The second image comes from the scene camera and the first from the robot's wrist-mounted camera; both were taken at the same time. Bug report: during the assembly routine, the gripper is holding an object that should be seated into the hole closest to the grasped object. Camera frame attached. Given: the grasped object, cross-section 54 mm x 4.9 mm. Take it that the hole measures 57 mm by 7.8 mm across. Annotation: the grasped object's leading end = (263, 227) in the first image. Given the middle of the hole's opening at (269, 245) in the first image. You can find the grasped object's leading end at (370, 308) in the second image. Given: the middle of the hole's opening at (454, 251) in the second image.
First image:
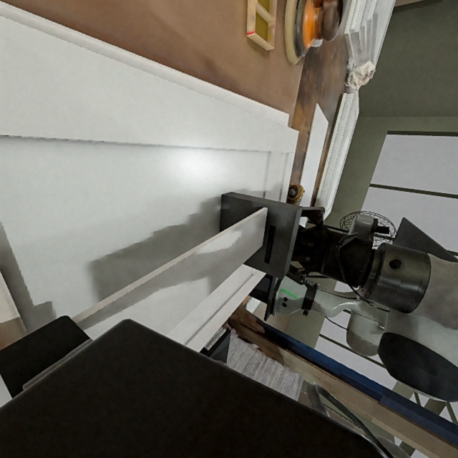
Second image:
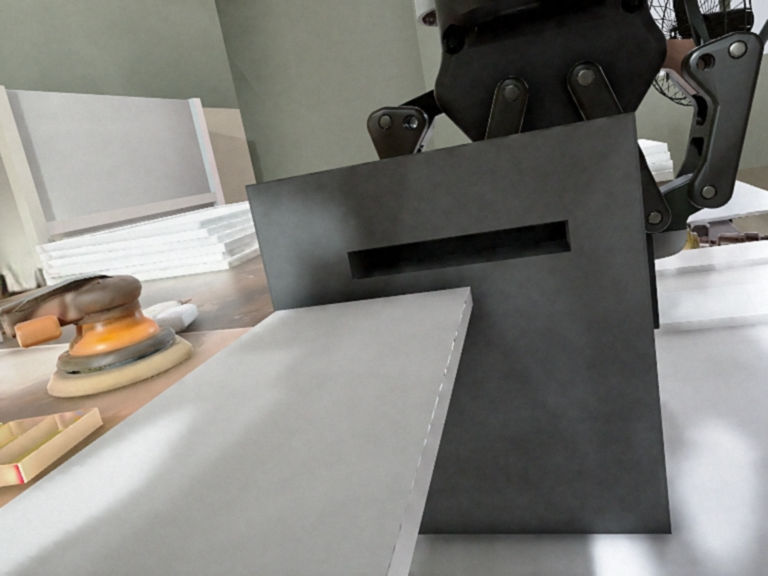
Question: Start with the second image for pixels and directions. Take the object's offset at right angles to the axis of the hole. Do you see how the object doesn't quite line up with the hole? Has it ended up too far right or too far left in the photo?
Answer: It's ended up too far left.

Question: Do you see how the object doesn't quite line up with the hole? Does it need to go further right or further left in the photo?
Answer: It needs to go further right.

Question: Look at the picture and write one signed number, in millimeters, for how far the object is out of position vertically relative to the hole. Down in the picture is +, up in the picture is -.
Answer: +15.7 mm

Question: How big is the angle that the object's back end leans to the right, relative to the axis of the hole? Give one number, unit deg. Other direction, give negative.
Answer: 2

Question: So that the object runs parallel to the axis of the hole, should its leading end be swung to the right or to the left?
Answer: right

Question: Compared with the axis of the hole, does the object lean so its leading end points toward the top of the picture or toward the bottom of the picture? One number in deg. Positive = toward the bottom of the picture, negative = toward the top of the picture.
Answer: 1
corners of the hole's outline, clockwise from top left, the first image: (270, 224), (275, 226), (269, 264), (263, 262)
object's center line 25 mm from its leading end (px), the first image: (255, 233)
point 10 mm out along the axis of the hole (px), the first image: (266, 247)
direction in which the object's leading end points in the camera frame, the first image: [0.54, -0.32, 0.78]
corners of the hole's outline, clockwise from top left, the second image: (347, 252), (567, 219), (571, 251), (352, 280)
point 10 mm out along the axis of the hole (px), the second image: (448, 259)
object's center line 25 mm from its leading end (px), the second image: (344, 338)
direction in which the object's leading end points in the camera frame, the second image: [0.21, -0.24, 0.95]
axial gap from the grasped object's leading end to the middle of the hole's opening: 3.3 mm
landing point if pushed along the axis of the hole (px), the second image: (373, 304)
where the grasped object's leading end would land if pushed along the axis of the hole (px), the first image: (264, 226)

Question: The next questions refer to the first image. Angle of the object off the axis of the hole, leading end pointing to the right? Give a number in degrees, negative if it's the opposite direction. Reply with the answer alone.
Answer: 0
